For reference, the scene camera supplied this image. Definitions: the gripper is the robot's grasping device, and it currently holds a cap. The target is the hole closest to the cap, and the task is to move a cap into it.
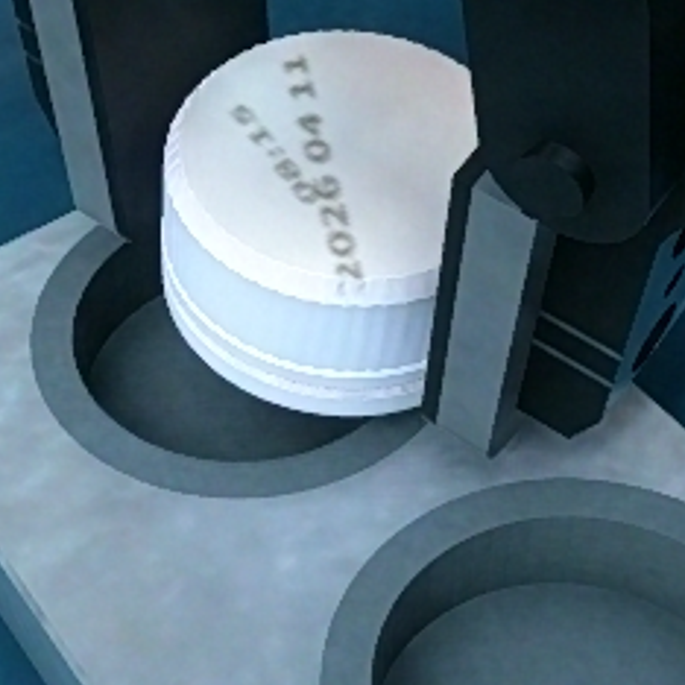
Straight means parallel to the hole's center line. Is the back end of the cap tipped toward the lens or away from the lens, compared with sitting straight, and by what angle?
Toward the lens, 4°

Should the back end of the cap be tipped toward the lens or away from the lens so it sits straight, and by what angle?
Away from the lens, 4°

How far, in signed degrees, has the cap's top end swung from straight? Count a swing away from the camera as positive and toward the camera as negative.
-4°

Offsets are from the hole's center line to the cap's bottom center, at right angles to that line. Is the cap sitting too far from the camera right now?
Yes

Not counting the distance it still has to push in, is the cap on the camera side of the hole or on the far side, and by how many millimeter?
On the far side, 1 mm.

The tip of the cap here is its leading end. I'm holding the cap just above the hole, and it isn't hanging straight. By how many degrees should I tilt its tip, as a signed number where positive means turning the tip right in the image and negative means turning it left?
5°

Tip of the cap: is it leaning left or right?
Left.

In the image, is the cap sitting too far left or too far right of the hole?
Right

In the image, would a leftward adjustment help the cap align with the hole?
Yes
